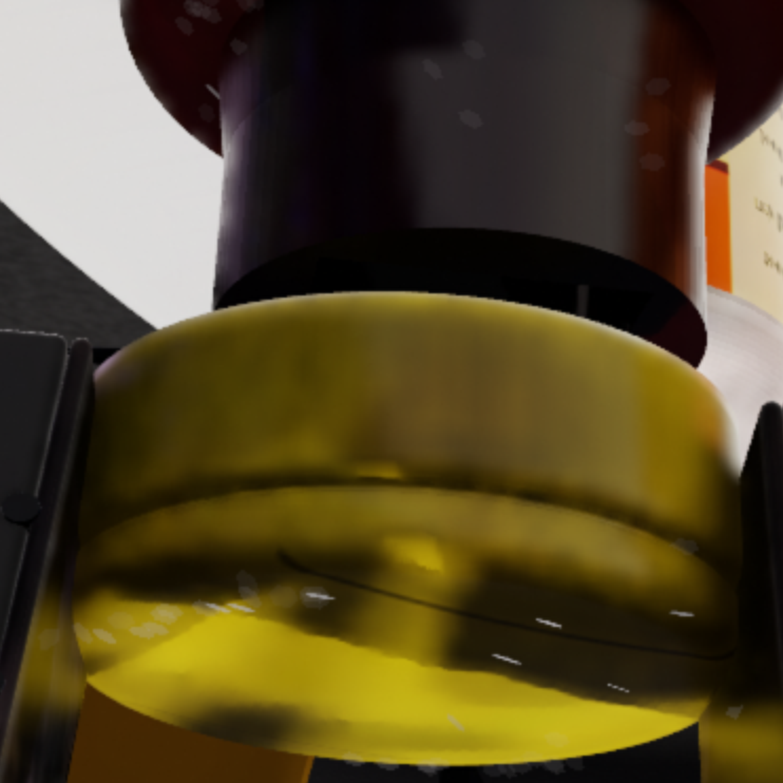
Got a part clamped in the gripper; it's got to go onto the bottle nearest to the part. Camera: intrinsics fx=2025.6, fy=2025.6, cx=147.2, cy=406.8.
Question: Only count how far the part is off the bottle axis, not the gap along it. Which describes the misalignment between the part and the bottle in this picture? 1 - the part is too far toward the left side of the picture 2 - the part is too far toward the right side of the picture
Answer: 1
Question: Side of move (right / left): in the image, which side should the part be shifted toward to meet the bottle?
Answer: Right
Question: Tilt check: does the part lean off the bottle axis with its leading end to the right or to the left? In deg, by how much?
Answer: Left, 0.3°
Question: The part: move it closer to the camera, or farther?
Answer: Farther
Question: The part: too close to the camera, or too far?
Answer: Too close
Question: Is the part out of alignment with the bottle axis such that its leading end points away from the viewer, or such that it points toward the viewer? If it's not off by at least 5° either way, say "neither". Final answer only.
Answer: neither
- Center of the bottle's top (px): (453, 345)
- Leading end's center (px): (400, 444)
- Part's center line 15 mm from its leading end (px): (391, 680)
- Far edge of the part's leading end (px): (399, 559)
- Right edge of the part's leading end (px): (736, 456)
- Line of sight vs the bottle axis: 64.6°
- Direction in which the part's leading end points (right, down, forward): [0.09, -0.91, 0.41]
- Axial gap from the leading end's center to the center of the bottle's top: 10.8 mm
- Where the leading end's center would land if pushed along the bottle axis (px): (407, 287)
